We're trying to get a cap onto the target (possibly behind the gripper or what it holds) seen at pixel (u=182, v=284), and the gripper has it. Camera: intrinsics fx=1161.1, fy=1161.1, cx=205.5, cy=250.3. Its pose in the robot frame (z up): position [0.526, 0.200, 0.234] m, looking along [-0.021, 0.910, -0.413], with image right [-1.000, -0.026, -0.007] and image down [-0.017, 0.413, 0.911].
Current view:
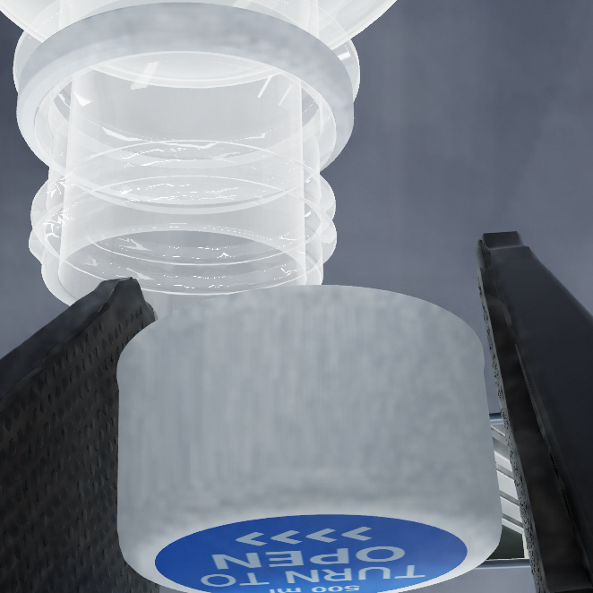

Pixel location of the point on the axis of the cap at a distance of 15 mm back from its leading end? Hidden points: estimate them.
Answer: [308, 543]

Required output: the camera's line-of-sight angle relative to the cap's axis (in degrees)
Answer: 65.9 degrees

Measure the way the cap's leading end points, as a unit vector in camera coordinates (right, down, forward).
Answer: [-0.01, -0.86, 0.50]

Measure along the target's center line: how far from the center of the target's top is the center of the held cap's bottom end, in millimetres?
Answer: 8 mm

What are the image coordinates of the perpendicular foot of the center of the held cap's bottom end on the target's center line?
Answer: [180, 367]

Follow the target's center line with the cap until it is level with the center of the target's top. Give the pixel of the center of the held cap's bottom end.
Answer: [296, 288]

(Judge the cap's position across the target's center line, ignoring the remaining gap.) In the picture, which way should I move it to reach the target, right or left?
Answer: left

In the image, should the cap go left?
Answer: Yes

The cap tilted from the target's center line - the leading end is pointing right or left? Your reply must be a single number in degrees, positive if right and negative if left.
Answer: -1.3

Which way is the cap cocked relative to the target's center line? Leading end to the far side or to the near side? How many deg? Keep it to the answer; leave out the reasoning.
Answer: far side, 5.7 degrees

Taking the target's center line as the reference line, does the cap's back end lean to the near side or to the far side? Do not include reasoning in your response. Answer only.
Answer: near side

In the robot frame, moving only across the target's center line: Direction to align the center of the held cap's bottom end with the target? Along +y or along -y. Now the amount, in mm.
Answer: 0 mm

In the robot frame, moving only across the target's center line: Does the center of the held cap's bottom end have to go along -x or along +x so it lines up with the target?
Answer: +x

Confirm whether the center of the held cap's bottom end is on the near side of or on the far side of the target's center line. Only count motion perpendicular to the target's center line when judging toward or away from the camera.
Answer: far side

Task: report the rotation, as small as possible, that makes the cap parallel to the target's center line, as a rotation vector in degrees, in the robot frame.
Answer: [-6, 1, 0]

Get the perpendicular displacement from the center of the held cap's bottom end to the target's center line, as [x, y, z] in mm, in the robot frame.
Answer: [10.1, -0.3, 0.0]

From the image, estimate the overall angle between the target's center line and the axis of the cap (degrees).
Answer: 5.9 degrees

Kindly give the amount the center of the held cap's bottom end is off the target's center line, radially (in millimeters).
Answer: 10 mm
